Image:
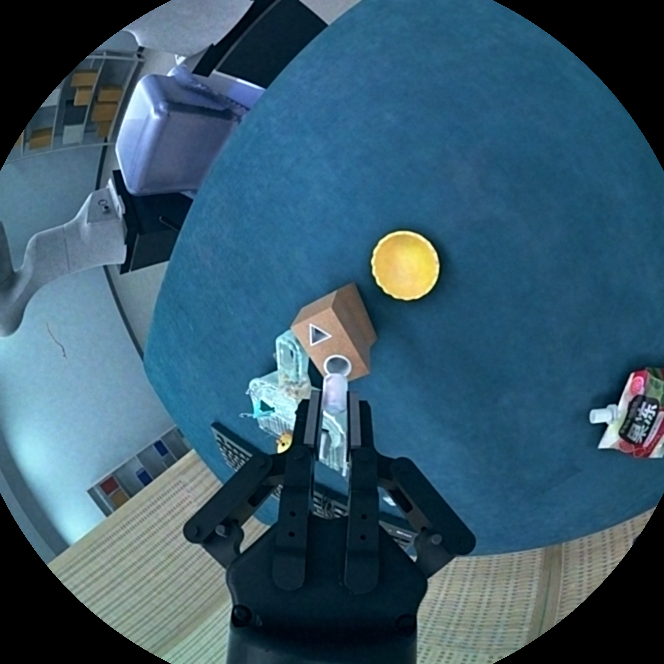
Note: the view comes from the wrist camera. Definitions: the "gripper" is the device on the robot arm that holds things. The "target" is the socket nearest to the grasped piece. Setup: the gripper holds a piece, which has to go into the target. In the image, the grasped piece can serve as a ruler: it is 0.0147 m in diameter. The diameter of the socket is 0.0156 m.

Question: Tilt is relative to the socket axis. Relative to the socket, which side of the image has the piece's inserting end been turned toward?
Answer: Left
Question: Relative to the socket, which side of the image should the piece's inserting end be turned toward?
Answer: Right
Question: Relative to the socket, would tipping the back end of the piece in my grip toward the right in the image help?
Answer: No
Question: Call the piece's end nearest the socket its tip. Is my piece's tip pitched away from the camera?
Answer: No.
